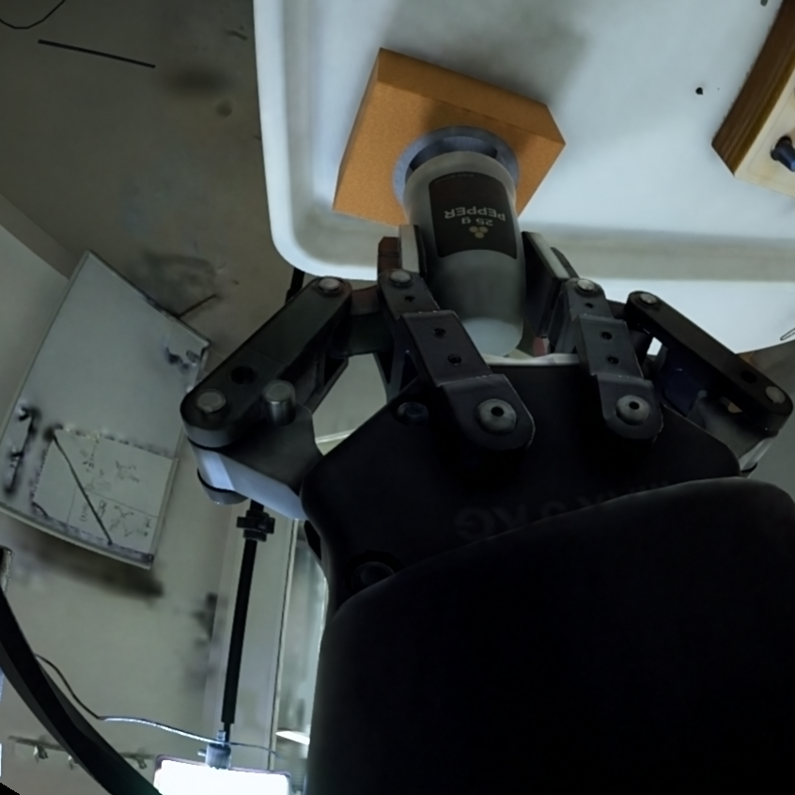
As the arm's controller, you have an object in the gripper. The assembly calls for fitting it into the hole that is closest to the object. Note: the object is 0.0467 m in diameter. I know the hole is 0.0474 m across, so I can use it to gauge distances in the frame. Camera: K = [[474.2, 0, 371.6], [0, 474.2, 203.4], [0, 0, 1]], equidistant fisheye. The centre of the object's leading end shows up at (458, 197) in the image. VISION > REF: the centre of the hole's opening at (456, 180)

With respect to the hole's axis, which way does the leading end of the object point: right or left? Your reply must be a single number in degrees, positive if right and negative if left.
0

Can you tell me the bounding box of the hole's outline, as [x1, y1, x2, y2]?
[404, 136, 507, 219]

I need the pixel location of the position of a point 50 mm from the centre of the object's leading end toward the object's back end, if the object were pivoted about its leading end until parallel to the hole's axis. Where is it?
(471, 293)

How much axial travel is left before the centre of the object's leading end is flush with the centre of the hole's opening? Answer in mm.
20 mm

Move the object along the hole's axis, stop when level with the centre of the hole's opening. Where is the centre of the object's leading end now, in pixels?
(454, 168)

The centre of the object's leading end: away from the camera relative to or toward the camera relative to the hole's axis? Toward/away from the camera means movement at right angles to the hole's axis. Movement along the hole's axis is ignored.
Toward

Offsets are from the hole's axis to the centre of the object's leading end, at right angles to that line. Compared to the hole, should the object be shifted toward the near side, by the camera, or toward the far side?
Toward the far side, 7 mm.

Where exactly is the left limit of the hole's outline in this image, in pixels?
(405, 188)

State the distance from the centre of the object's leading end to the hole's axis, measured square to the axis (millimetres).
7 mm
